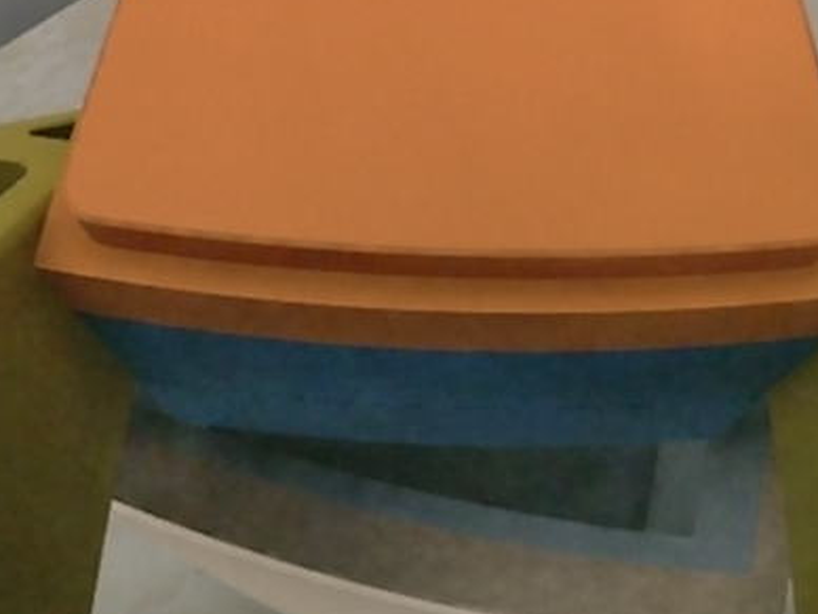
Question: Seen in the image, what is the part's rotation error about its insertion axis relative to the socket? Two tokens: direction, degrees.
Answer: anticlockwise 11.8
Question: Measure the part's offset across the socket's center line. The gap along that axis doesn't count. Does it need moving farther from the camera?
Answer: No.
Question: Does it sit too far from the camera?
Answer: Yes.
